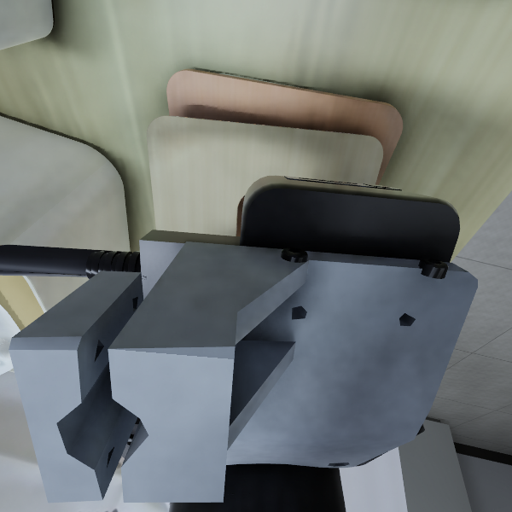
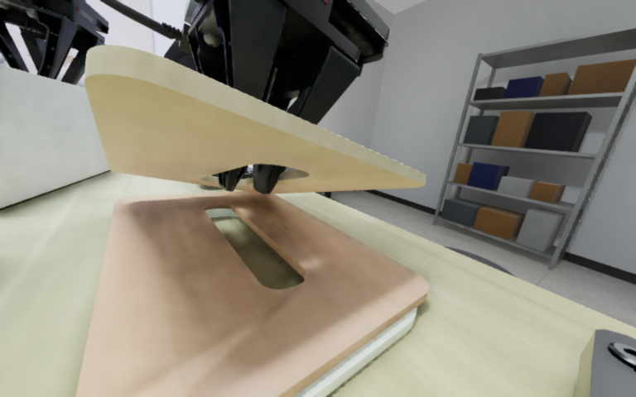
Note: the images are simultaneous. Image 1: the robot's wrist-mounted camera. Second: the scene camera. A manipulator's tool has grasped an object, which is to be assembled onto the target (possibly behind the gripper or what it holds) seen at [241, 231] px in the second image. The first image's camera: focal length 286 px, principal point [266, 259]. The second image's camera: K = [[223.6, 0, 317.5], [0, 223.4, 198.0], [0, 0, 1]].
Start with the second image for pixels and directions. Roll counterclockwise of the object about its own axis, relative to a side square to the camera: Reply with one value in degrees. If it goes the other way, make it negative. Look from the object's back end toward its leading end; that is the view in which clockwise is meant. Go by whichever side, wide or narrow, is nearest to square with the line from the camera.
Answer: 23

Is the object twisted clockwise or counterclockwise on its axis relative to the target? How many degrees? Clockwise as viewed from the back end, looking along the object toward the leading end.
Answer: counterclockwise, 2 degrees

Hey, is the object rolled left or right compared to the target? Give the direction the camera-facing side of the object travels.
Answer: right

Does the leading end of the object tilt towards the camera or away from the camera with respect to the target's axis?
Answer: towards

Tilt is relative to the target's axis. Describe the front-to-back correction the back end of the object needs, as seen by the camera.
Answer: Leaning toward the camera

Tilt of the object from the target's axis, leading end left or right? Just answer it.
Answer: left

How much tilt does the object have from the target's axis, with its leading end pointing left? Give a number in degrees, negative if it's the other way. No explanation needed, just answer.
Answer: 4
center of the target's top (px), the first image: [265, 232]
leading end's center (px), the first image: [257, 265]
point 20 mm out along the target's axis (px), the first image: [260, 252]
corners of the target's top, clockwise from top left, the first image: [162, 65], [413, 108], [319, 319], [191, 293]
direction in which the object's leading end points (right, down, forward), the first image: [-0.07, -0.50, 0.86]
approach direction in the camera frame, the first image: [0.15, -0.70, 0.70]
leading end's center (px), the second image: [244, 178]
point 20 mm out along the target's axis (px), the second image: [243, 198]
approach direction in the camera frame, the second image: [-0.12, 0.96, 0.25]
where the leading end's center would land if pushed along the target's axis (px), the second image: [242, 230]
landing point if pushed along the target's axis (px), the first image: [265, 232]
